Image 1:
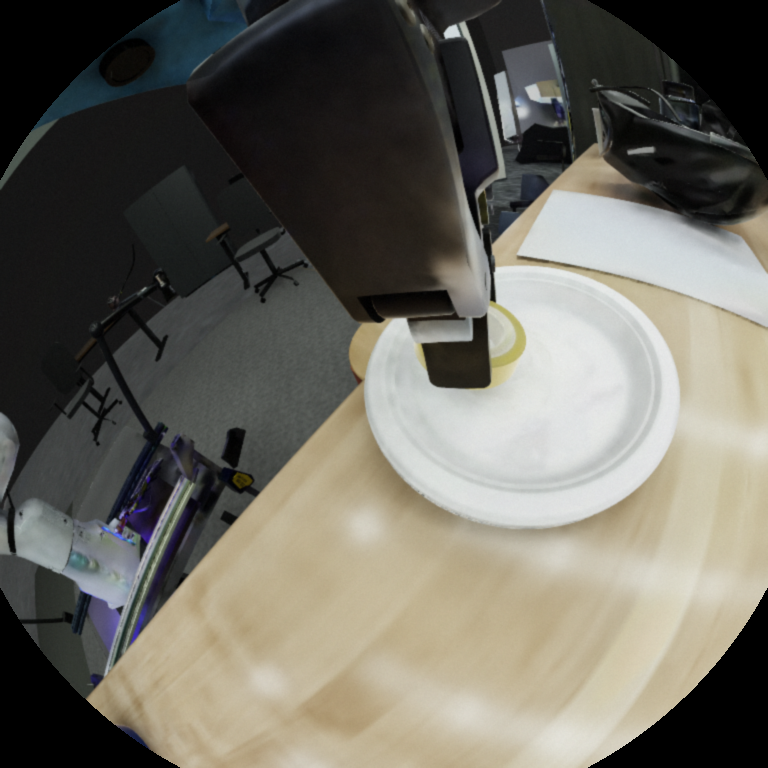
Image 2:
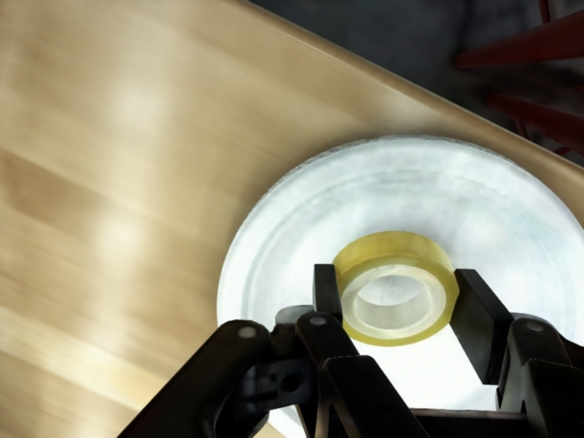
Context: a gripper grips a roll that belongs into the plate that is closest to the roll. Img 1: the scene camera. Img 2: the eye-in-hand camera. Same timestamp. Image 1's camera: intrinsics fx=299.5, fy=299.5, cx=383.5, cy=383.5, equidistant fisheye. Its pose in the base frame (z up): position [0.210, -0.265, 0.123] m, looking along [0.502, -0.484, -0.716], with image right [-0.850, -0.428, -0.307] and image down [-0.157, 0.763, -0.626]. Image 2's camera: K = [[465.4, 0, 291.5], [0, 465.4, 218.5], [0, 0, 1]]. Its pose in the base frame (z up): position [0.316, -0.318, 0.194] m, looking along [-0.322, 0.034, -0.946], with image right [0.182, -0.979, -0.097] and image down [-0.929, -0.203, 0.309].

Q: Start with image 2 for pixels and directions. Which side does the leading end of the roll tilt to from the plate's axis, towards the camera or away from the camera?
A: Towards
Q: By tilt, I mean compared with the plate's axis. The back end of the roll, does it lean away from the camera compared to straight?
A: Yes
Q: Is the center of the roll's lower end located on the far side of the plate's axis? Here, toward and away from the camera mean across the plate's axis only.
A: No
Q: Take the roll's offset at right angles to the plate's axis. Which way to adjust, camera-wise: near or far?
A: Far.
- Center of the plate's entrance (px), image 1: (525, 350)
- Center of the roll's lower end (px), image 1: (466, 348)
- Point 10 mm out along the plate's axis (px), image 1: (526, 333)
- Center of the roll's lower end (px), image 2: (388, 279)
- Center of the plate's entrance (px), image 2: (399, 329)
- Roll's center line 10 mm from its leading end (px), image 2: (392, 298)
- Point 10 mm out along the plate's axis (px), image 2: (403, 343)
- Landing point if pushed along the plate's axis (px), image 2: (386, 270)
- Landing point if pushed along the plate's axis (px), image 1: (468, 361)
